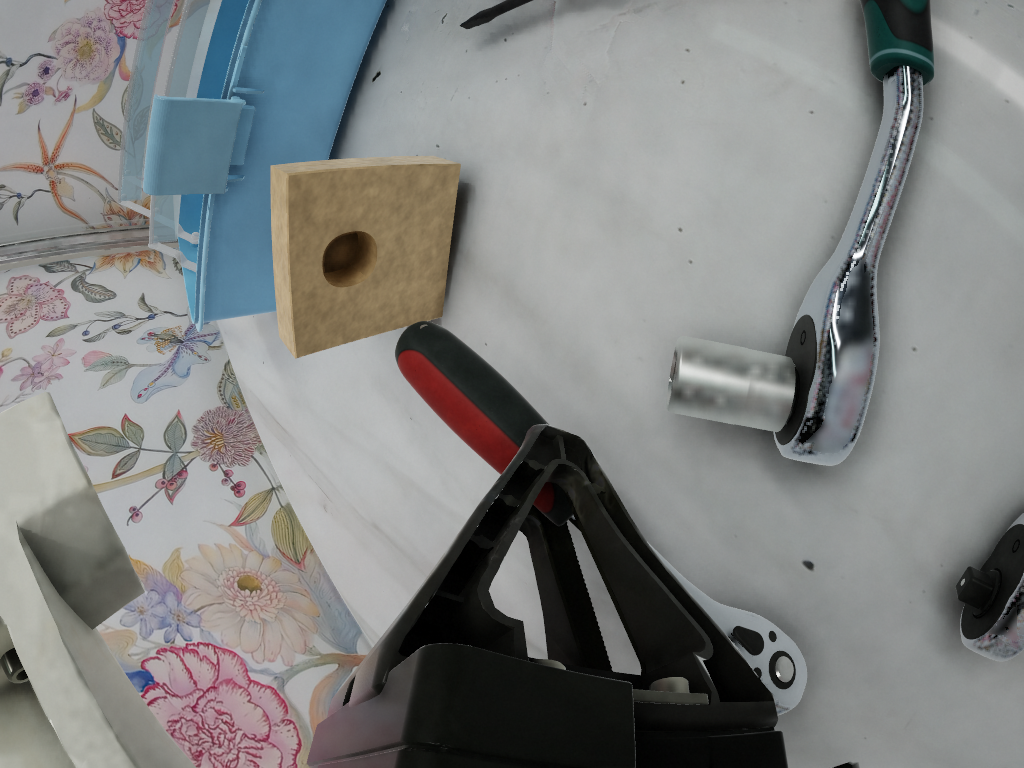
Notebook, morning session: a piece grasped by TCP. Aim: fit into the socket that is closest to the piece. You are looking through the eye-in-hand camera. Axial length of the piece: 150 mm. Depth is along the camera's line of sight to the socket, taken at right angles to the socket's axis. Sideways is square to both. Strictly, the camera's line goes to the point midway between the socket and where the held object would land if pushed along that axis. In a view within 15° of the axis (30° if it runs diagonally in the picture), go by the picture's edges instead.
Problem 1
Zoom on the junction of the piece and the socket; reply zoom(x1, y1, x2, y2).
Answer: zoom(250, 210, 550, 510)
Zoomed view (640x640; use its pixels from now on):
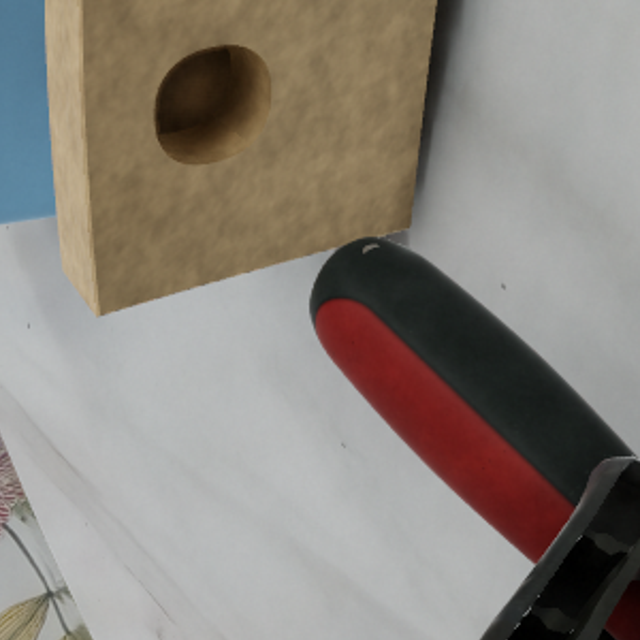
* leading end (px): x=338, y=267
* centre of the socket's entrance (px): x=214, y=105
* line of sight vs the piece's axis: 60.1°
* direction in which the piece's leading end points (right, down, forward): [-0.69, -0.66, 0.29]
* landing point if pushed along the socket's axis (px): x=228, y=176
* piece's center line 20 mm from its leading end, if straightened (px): x=425, y=339
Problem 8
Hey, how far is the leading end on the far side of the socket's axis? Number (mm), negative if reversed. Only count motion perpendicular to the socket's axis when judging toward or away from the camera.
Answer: 10.6
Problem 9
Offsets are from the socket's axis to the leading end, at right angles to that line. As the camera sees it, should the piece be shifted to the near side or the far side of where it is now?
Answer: the near side
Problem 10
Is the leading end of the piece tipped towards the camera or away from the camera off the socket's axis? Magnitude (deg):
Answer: 15.6° towards
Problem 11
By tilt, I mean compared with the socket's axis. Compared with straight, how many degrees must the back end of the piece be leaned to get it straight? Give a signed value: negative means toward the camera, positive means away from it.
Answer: -15.6°
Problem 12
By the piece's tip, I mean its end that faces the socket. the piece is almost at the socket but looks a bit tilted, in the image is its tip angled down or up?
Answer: its tip is angled up.
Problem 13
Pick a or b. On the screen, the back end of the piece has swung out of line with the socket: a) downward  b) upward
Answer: a
